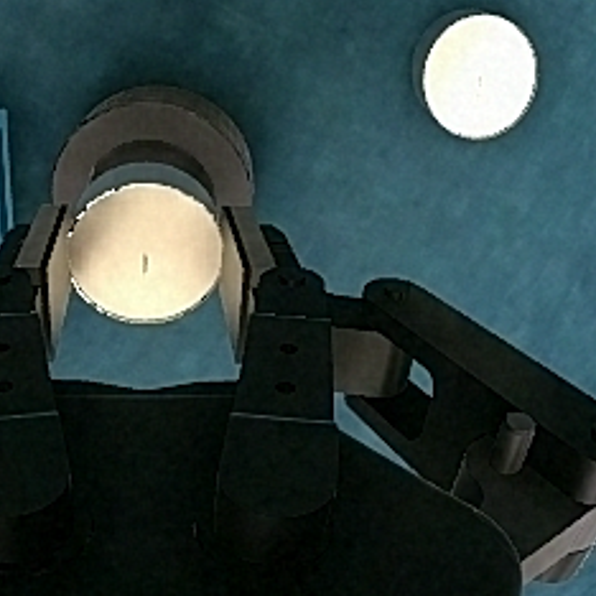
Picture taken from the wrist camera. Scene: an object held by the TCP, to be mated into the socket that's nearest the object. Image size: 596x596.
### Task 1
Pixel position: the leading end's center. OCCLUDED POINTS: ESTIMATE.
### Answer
[145, 230]
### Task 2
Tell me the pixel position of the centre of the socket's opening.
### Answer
[149, 202]
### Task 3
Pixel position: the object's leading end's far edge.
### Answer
[125, 290]
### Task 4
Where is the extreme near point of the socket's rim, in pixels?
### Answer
[169, 143]
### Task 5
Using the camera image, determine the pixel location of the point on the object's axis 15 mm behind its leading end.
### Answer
[145, 257]
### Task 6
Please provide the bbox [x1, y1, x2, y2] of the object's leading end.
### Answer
[72, 161, 218, 292]
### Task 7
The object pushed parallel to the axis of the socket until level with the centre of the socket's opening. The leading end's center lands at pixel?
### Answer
[158, 189]
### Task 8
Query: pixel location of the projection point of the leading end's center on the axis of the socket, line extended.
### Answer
[135, 244]
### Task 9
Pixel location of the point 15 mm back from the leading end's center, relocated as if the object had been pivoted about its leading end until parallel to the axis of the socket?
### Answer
[136, 257]
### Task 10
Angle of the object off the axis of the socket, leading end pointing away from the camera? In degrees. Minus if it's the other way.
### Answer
3
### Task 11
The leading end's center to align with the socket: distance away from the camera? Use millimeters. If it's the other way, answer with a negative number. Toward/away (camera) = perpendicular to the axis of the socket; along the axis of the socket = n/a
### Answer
5
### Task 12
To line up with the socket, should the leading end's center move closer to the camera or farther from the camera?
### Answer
Farther
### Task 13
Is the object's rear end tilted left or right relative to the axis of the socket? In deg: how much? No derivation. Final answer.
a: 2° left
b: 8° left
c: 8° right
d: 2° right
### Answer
c
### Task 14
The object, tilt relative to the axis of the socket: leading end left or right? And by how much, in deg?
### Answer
Left, 8°
